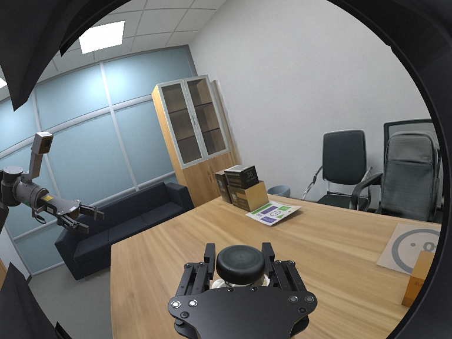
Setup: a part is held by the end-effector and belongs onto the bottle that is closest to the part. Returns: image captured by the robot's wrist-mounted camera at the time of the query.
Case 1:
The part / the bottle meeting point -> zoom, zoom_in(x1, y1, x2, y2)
zoom_in(200, 230, 300, 330)
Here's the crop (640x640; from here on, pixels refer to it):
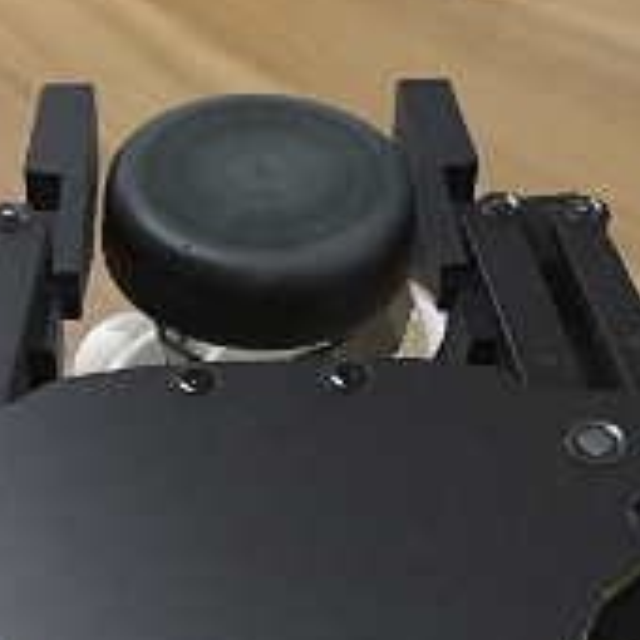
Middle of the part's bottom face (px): (257, 244)
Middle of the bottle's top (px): (275, 280)
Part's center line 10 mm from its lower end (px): (263, 188)
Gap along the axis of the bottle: 0.009 m
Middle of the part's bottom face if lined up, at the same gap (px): (258, 235)
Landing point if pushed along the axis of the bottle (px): (274, 289)

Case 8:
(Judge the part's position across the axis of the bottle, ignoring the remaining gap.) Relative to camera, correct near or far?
Far

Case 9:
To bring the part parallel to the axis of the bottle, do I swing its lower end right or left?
Right

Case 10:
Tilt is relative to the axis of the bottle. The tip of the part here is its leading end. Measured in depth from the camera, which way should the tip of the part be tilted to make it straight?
Toward the camera

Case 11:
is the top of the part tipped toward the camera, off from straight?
yes
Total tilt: 19 deg
